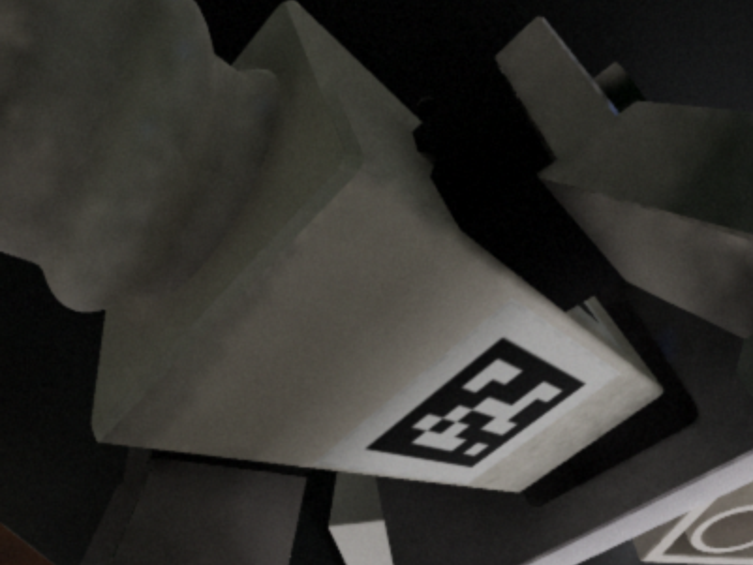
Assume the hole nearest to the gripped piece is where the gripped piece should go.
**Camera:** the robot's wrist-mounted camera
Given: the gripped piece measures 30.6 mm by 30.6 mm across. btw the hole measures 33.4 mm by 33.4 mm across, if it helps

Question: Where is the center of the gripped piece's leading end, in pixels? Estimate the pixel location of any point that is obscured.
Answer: [546, 373]
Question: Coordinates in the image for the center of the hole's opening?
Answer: [567, 380]
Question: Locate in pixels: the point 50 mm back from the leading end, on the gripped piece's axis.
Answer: [320, 254]
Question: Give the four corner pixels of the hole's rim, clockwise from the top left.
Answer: [472, 354], [601, 258], [704, 417], [530, 511]
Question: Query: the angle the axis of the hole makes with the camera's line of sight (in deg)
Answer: 30 degrees
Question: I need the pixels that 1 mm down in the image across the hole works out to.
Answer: 5.6
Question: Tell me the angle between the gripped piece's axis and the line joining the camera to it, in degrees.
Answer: 31 degrees
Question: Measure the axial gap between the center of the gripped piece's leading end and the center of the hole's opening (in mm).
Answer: 3.1 mm
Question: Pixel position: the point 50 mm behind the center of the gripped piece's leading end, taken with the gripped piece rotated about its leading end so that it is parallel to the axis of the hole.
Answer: [303, 277]
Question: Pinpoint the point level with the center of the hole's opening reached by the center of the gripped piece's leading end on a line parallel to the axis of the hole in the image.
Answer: [555, 376]
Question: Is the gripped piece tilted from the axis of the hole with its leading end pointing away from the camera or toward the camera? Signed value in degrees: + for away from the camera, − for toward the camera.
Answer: +1
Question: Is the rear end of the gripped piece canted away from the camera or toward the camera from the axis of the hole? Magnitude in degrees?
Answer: Toward, 1 degree
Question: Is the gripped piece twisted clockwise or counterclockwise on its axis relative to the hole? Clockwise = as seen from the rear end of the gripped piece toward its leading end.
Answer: Counterclockwise
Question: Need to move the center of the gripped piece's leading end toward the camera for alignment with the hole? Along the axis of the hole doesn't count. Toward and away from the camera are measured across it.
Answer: Yes
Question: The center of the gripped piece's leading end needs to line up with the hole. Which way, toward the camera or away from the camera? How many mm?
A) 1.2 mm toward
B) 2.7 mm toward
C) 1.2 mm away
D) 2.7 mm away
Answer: B
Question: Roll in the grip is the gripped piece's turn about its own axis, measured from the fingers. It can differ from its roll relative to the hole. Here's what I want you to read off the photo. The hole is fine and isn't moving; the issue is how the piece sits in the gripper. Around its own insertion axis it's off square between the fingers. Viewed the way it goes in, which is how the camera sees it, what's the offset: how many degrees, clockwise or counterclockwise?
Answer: 8 degrees counterclockwise
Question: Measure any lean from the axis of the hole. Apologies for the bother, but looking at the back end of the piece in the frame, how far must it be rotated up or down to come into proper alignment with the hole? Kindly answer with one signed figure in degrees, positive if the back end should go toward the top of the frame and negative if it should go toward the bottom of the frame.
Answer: -3°
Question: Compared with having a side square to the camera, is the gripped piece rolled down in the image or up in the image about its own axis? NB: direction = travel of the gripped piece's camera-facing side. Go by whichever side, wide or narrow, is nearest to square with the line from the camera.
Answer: Down
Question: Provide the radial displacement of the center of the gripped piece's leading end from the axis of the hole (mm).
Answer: 2.7 mm
